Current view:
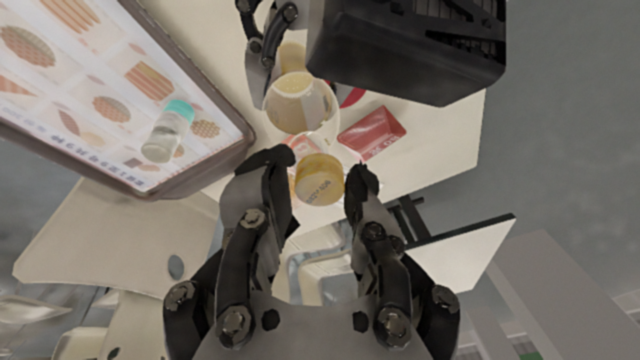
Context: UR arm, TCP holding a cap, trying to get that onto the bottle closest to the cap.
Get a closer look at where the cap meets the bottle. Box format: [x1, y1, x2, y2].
[280, 120, 380, 220]
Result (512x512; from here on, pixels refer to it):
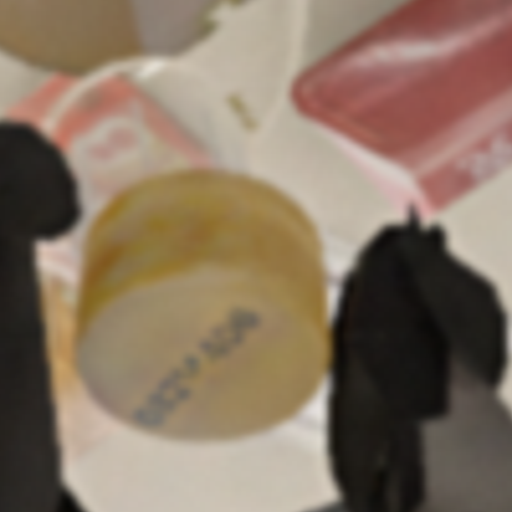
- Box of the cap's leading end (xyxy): [82, 166, 324, 344]
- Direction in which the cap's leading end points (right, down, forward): [0.00, -0.71, 0.71]
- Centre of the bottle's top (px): [168, 236]

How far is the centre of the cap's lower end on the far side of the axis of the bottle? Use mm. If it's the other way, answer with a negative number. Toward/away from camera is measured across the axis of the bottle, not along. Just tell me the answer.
1.2

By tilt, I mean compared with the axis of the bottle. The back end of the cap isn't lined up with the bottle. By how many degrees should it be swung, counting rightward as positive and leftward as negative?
+9°
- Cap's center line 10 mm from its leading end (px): [202, 322]
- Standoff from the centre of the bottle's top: 4.5 mm
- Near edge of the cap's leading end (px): [184, 167]
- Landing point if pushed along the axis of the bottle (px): [197, 237]
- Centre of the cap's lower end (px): [202, 262]

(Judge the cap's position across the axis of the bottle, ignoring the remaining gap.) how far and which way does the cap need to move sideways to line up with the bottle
3.4 mm left
